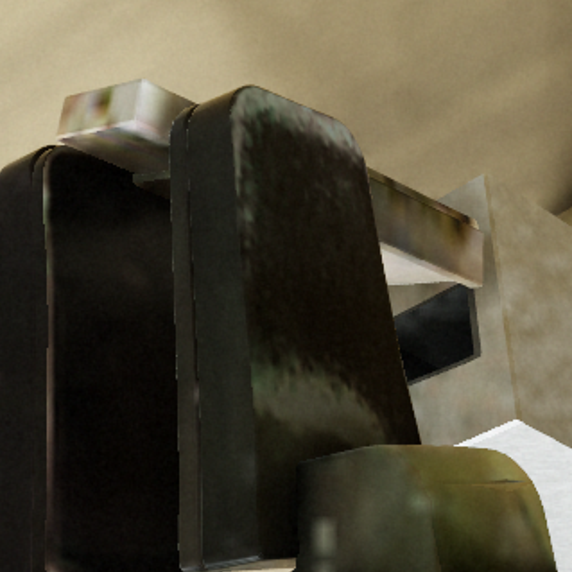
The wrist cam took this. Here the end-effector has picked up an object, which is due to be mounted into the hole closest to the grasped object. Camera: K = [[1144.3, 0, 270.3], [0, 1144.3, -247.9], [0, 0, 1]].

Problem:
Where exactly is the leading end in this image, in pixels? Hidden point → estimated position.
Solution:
[431, 258]
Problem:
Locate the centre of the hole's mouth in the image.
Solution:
[419, 343]
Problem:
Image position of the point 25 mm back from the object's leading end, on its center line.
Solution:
[294, 198]
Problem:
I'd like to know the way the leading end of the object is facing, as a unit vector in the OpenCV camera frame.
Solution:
[0.67, 0.50, 0.55]
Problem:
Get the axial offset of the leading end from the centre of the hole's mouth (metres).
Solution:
0.0031
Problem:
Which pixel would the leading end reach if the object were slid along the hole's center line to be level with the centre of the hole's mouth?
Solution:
[449, 268]
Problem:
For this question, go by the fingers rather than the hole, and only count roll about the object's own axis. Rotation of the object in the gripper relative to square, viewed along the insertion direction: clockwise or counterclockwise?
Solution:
Clockwise
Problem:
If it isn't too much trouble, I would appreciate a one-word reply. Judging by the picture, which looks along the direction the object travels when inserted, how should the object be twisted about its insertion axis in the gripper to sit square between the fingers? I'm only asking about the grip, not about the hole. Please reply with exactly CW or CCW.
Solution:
CCW
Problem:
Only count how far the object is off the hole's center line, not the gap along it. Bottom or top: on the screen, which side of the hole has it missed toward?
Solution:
top
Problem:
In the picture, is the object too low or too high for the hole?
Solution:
It's too high in the picture.
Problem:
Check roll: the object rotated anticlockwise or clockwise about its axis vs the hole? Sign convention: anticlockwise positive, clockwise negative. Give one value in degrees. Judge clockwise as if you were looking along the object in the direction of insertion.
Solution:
-16.4
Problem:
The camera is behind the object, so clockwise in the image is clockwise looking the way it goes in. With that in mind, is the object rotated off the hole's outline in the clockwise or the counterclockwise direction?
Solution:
It's rotated off in the clockwise direction.
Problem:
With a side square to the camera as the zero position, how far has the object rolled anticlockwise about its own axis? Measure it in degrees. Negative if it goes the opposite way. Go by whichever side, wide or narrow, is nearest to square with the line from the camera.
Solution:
21.9
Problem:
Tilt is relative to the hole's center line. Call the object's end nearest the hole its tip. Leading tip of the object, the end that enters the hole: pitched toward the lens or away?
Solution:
Away
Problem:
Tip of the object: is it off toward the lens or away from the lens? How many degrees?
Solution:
Away from the lens, 10.6°
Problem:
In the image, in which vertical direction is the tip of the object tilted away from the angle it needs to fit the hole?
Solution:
Up
